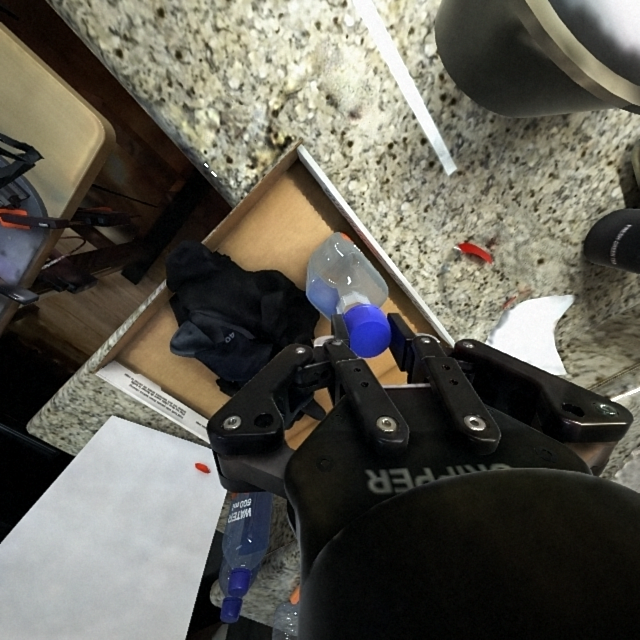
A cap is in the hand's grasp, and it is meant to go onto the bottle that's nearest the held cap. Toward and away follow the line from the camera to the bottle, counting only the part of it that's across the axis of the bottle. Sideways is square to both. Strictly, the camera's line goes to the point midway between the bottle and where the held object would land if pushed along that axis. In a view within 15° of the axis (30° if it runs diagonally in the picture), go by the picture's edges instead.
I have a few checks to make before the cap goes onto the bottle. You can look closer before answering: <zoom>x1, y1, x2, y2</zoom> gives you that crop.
<zoom>320, 260, 420, 360</zoom>
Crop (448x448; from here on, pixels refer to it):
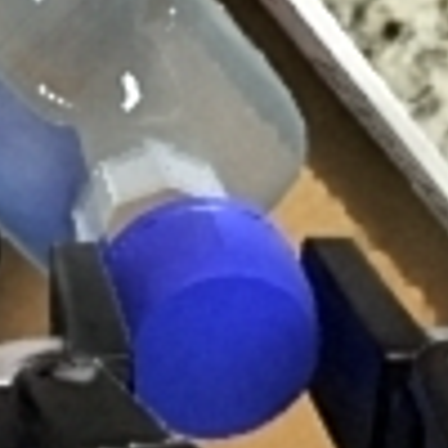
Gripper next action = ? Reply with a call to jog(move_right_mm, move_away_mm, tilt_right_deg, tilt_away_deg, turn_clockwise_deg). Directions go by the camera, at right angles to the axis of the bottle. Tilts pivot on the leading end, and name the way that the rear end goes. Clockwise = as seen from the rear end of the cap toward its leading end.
jog(-1.9, -2.5, -1, 1, 0)
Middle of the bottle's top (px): [164, 253]
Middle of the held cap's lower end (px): [193, 291]
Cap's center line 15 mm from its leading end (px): [213, 337]
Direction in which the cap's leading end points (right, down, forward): [-0.04, -0.40, 0.91]
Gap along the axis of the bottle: 10.6 mm
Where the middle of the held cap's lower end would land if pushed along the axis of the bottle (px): [181, 262]
